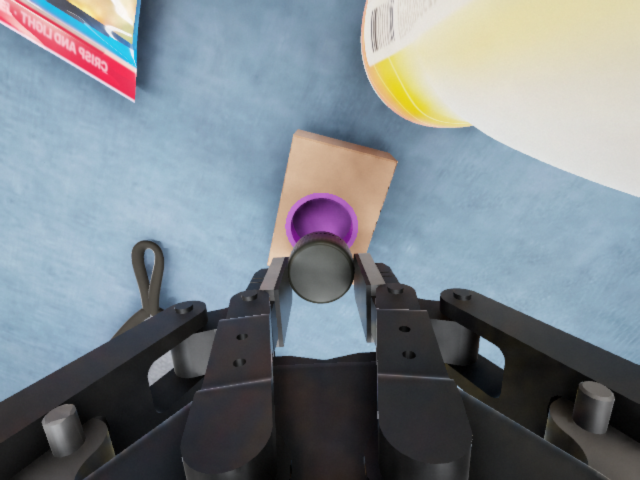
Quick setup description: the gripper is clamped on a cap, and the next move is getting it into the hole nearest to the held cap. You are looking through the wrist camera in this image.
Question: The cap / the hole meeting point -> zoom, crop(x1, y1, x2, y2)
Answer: crop(240, 150, 420, 330)
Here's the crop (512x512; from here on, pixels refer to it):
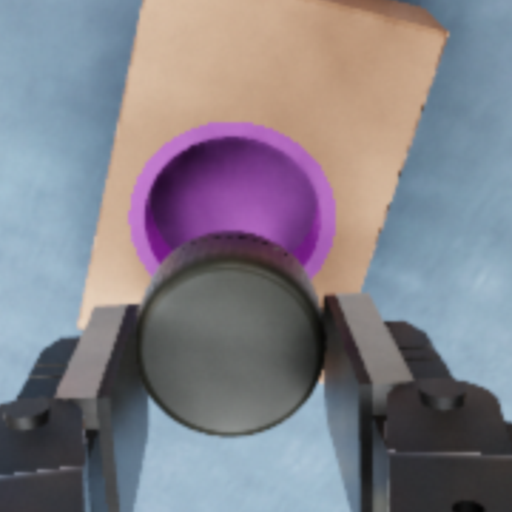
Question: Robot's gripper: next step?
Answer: Swing the cap's back end 10 deg to the far side, pivoting on its leading end. Move the cap 10.1 mm to the near side. Then push it straight in.
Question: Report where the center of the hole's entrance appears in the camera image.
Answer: [232, 221]
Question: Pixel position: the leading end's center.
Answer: [230, 315]
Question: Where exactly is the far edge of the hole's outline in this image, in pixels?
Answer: [228, 300]
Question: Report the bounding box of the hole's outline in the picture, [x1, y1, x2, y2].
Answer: [144, 136, 320, 300]
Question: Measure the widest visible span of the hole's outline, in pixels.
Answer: 177 px
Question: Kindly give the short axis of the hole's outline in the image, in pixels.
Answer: 163 px
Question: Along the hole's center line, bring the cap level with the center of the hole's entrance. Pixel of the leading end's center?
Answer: [232, 273]
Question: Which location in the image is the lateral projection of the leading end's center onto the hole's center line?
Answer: [230, 260]
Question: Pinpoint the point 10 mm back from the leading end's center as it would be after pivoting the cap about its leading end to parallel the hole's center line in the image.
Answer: [229, 346]
